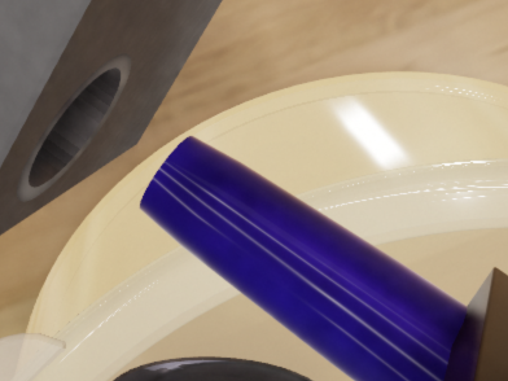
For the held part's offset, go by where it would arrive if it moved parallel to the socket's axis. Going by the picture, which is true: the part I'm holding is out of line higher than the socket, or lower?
higher
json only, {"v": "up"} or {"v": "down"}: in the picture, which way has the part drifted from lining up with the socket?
{"v": "up"}
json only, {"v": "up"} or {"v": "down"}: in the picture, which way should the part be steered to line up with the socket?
{"v": "down"}
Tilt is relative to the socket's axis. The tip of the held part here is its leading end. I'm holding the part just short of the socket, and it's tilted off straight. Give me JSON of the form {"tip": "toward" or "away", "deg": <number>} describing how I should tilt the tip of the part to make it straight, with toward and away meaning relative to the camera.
{"tip": "toward", "deg": 3}
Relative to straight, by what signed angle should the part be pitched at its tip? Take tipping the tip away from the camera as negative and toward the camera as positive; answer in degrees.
+3°
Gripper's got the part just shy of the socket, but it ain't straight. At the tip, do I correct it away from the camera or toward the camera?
Toward
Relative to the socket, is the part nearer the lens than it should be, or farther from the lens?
Nearer
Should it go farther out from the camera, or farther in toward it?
Farther out from the camera, 3.2 mm.
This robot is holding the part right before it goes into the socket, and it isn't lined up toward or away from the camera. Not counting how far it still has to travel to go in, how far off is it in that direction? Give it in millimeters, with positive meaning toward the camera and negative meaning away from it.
+3.2 mm
